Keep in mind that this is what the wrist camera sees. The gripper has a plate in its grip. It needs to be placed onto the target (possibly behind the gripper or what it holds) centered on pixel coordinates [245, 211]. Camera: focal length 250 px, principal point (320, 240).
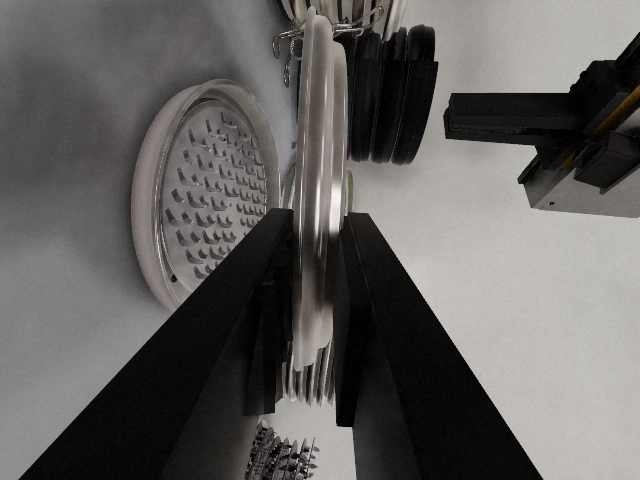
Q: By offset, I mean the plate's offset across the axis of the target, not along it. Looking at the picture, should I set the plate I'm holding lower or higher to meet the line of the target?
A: lower
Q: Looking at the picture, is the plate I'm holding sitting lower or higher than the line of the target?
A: higher
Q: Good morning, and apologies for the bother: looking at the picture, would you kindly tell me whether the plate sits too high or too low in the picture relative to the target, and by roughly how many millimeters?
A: Too high, by 6.8 mm
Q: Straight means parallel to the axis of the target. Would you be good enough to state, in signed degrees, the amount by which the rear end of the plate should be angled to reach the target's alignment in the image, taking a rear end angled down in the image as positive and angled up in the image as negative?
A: +3°
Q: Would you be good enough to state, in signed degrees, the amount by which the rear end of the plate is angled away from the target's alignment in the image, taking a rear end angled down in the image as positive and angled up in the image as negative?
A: -3°
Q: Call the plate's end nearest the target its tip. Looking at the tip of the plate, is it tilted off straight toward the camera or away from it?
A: Toward
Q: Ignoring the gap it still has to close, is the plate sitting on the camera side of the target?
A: Yes
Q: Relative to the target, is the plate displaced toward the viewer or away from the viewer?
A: Toward the viewer
